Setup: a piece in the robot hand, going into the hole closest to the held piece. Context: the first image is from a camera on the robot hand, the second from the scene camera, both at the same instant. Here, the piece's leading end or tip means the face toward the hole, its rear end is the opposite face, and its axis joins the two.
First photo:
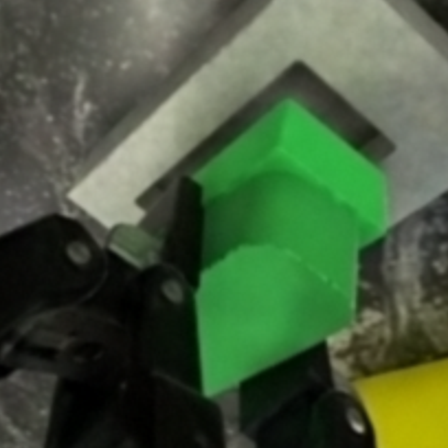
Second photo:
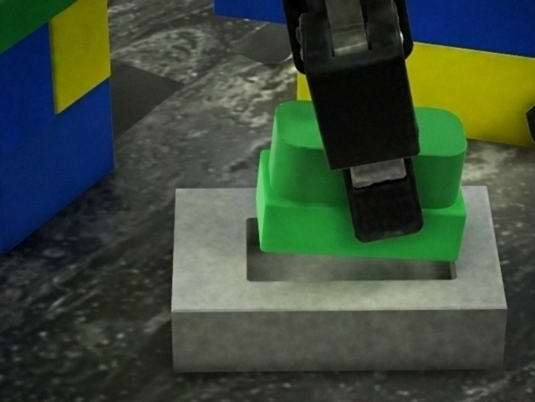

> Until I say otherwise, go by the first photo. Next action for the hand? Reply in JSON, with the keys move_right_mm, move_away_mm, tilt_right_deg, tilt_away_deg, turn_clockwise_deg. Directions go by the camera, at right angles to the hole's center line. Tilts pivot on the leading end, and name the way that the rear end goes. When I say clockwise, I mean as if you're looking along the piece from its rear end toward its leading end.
{"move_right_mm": 0.0, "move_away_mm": -2.2, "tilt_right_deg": 3, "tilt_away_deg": -5, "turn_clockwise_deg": 2}
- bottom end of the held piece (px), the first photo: (252, 199)
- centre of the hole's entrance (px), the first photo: (256, 176)
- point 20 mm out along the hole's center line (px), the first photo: (247, 228)
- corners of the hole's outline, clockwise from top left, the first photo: (132, 201), (298, 57), (399, 148), (222, 273)
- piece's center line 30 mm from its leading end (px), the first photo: (228, 297)
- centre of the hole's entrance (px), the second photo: (349, 248)
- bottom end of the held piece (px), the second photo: (355, 228)
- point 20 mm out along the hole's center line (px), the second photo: (350, 197)
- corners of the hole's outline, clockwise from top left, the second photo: (246, 217), (448, 215), (457, 279), (246, 281)
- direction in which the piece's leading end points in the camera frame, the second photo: [-0.10, 0.82, 0.56]
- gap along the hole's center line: 7 mm
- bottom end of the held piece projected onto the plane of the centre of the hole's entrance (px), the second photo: (355, 245)
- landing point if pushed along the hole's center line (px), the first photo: (255, 183)
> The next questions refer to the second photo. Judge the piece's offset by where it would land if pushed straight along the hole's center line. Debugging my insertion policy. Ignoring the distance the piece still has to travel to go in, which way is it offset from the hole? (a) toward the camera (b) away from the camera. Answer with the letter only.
b
